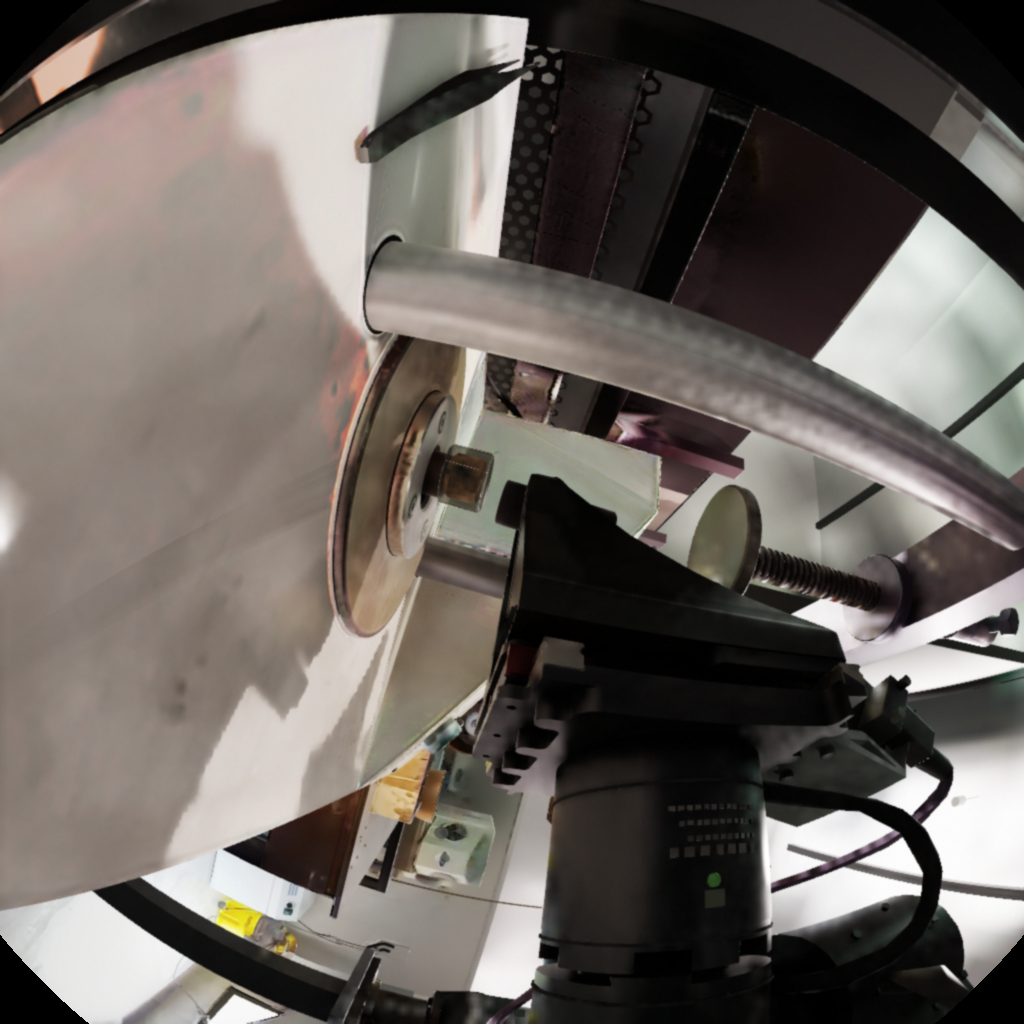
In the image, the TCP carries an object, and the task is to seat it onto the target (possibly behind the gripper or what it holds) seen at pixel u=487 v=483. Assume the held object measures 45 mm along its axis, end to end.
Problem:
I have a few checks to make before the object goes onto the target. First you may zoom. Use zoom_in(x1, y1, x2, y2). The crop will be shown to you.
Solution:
zoom_in(410, 440, 580, 610)
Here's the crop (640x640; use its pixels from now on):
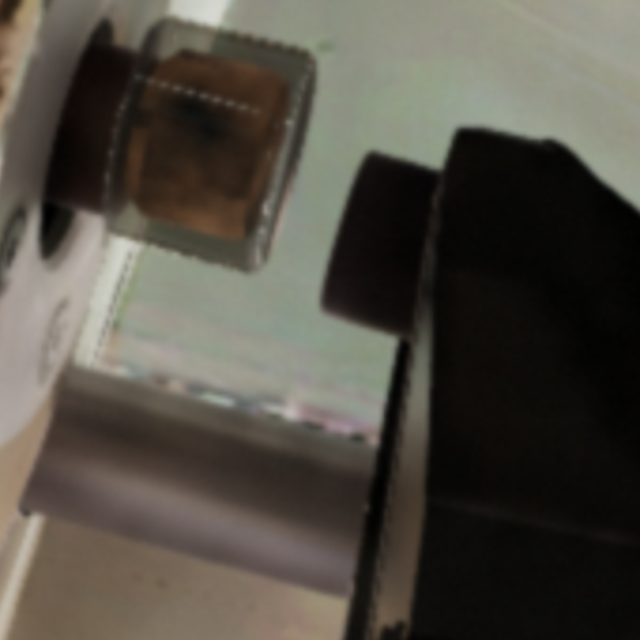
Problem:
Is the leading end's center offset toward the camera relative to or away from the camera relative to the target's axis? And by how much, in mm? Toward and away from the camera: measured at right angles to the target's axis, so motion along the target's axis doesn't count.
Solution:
Can't tell exactly from this view: somewhere between 15.0 mm toward and 5.0 mm away. A closer look or another angle would help.
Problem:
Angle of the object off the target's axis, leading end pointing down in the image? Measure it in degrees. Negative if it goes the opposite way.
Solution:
-2
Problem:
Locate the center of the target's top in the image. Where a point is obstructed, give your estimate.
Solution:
(290, 165)
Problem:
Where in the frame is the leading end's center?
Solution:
(342, 231)
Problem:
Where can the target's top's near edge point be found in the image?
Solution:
(281, 160)
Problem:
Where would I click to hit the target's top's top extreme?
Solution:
(319, 54)
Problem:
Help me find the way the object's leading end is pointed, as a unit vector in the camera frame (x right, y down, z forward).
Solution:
[-0.96, -0.29, 0.04]
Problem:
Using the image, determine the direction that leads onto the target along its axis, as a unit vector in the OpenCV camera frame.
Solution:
[-0.97, -0.26, 0.01]
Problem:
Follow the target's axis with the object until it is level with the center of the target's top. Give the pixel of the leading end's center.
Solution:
(274, 213)
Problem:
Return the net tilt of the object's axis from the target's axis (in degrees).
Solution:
2°
